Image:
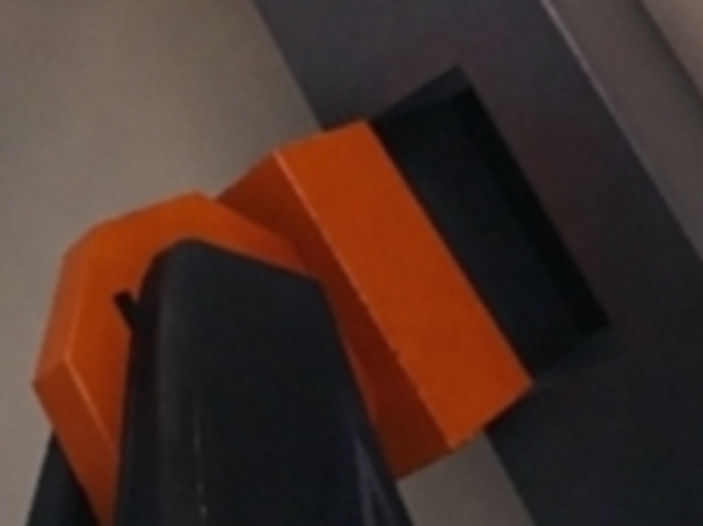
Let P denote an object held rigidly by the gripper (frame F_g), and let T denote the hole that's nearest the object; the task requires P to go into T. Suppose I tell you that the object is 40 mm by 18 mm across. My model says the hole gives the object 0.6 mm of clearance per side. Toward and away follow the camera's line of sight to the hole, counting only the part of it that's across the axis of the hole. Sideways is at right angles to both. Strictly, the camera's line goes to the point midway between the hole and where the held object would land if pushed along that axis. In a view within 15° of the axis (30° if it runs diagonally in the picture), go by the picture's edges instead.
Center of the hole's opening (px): (481, 233)
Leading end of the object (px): (401, 276)
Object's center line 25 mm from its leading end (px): (293, 336)
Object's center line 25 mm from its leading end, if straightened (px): (301, 331)
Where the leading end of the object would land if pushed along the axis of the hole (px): (408, 272)

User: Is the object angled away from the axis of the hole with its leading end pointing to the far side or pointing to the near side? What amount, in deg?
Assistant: 4° to the near side

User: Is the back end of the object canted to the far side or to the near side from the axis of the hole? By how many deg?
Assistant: 4° to the far side

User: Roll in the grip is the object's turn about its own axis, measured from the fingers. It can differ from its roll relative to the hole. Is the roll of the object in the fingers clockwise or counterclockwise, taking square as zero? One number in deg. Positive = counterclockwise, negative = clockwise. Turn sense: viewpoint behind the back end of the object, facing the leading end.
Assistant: 3

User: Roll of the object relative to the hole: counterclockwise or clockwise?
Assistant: Counterclockwise

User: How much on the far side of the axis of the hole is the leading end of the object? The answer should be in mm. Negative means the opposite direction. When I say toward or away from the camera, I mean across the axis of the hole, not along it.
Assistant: 13.0

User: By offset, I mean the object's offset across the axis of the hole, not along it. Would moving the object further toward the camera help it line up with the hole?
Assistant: Yes
